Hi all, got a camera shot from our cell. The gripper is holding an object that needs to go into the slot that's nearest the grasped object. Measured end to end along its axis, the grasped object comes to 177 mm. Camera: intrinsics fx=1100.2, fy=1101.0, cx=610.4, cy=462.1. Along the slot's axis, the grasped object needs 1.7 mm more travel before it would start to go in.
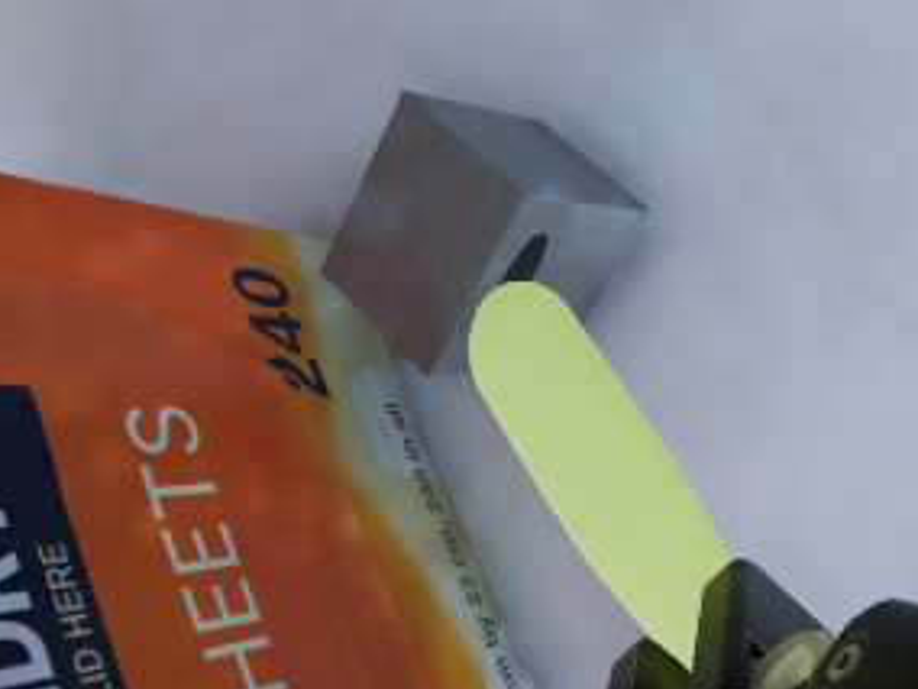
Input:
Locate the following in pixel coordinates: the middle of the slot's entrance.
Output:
(510, 290)

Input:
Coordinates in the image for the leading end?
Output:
(489, 297)

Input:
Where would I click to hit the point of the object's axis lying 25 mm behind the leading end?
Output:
(566, 415)

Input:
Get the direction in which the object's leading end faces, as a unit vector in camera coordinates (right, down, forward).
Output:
[-0.52, -0.80, 0.31]

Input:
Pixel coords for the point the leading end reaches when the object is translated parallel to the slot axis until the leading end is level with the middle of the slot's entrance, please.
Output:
(482, 290)

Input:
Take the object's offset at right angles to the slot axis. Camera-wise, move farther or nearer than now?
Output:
Farther

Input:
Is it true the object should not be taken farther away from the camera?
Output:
No

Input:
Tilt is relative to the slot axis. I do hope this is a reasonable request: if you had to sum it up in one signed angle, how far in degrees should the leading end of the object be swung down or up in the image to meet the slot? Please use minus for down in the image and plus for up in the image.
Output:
-13°

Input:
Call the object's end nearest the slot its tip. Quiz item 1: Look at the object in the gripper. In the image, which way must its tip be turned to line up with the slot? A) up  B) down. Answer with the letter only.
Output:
B

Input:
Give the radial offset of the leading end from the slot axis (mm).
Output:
7.6
